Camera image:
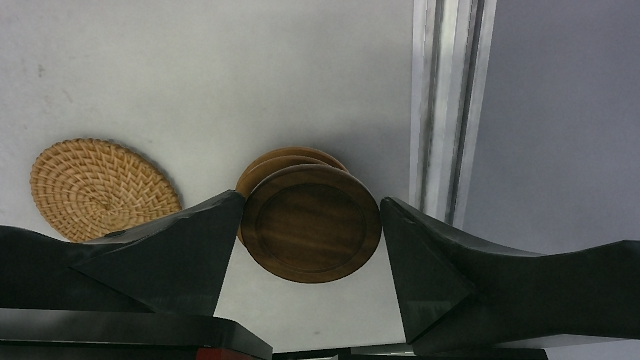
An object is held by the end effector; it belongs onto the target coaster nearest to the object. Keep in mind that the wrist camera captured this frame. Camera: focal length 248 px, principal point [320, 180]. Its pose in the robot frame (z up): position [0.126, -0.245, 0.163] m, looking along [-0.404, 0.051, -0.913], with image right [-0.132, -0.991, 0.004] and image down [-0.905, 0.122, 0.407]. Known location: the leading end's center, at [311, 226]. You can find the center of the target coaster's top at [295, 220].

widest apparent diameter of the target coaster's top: 131 px
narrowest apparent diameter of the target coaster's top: 111 px
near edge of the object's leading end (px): [318, 163]
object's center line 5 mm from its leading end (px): [311, 230]
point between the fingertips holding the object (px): [312, 191]
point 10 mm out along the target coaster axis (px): [294, 229]
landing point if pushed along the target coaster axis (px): [311, 219]
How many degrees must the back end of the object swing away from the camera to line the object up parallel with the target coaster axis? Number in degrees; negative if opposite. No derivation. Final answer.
-1
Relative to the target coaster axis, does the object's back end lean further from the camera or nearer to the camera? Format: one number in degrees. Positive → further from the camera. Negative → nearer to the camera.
1
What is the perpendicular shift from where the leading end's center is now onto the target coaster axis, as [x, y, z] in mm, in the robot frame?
[0.9, 11.1, 0.0]
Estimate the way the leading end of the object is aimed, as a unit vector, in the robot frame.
[0.02, 0.00, -1.00]
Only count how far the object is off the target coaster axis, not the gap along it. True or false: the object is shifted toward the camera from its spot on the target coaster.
True
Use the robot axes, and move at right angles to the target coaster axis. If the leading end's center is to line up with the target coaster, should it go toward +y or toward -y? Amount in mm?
11.1 mm +y
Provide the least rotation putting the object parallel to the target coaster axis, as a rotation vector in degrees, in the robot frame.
[0, 1, 0]
